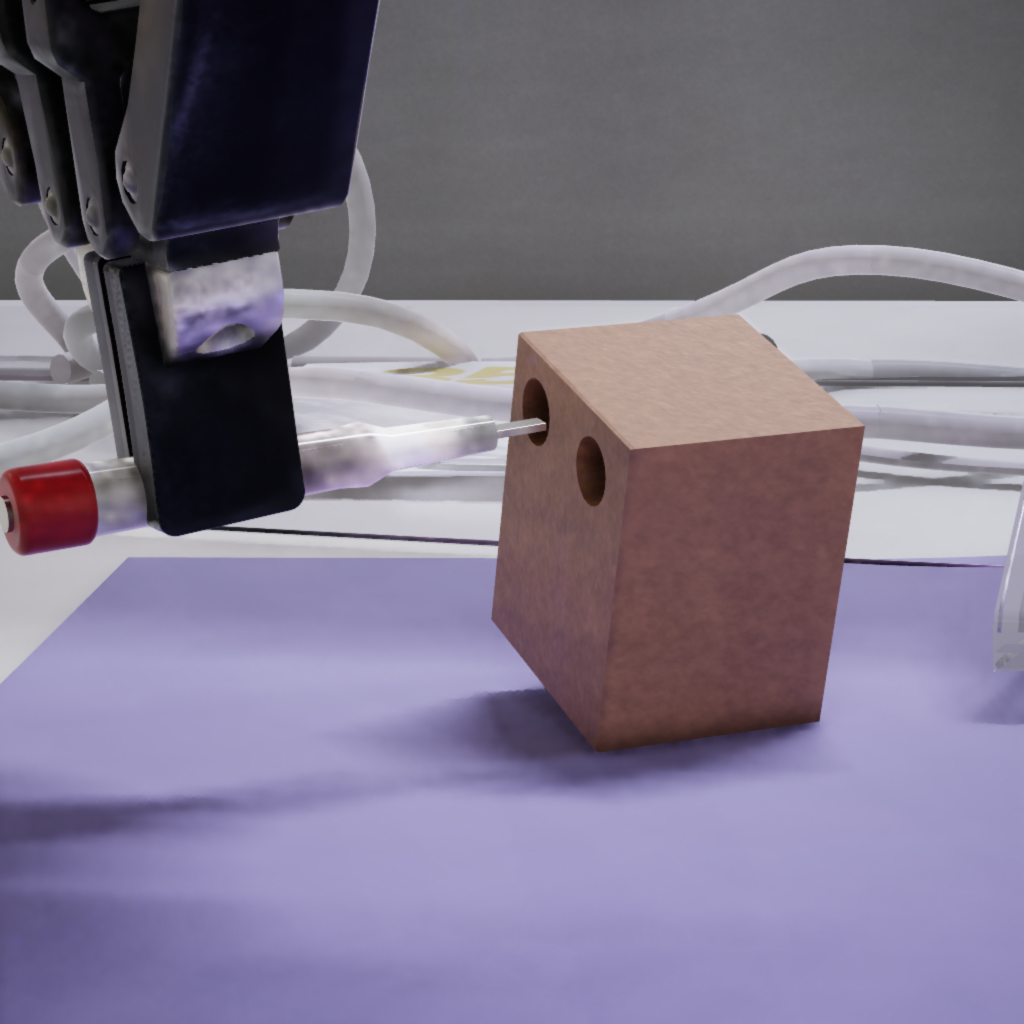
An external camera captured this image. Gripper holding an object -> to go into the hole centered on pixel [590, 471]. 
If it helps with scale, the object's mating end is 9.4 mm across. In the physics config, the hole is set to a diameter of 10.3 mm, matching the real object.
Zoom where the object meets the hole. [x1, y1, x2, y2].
[300, 210, 650, 560]
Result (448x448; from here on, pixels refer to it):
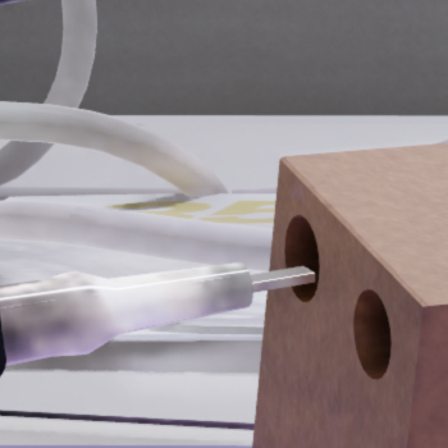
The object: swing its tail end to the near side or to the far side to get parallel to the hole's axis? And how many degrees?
far side, 2.2°
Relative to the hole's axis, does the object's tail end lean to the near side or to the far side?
near side
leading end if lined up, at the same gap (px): (333, 338)
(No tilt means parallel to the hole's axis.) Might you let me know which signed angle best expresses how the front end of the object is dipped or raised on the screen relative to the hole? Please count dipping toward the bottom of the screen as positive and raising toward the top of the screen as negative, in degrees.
-3.7°
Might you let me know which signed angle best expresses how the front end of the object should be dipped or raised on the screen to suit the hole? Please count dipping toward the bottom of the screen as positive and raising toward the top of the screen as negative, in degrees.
+3.7°
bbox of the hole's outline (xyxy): [353, 289, 391, 379]
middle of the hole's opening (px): (372, 334)
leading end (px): (309, 273)
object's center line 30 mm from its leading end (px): (67, 314)
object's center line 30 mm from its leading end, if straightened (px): (61, 297)
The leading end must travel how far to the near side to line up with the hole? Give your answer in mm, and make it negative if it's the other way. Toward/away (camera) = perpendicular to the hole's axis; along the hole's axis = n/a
+5
